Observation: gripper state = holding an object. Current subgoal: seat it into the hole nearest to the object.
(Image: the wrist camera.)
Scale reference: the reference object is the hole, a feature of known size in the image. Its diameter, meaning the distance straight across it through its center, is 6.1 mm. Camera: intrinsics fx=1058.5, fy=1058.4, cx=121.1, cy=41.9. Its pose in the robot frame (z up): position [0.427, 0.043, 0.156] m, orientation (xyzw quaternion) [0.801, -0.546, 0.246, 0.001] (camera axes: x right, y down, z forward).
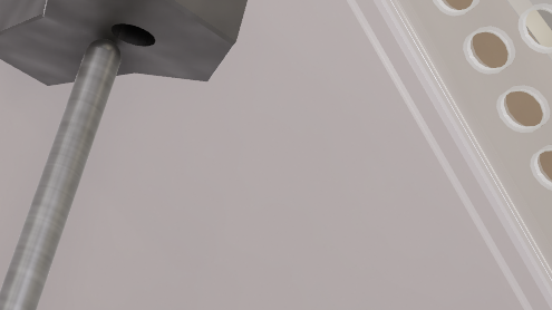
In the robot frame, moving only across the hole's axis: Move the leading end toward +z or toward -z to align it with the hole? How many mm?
+z, 5 mm
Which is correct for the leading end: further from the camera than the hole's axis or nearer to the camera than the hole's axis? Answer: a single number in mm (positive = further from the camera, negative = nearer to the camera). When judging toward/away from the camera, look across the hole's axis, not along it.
4
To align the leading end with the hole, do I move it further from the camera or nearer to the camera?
nearer
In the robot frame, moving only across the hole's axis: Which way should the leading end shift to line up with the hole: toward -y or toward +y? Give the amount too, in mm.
-y, 2 mm
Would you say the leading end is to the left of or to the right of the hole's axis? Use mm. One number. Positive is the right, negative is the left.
-3
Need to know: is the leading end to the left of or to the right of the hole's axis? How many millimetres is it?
left, 3 mm
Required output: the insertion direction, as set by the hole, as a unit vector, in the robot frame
[1.00, 0.00, 0.00]
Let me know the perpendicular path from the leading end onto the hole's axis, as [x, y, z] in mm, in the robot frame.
[0.0, -1.5, 4.9]
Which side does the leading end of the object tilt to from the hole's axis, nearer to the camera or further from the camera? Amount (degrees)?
0 degrees
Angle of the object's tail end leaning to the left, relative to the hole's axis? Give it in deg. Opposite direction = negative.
1
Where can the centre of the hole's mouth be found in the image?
x=133, y=35
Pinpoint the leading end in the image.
x=108, y=41
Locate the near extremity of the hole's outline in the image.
x=136, y=26
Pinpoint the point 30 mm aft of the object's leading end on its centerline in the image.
x=35, y=250
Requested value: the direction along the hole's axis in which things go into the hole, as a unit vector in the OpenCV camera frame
[0.28, -0.88, 0.39]
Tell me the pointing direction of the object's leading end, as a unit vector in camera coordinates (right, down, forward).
[0.30, -0.87, 0.40]
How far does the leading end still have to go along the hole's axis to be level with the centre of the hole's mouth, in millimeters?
0 mm
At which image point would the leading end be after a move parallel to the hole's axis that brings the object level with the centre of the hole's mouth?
x=108, y=40
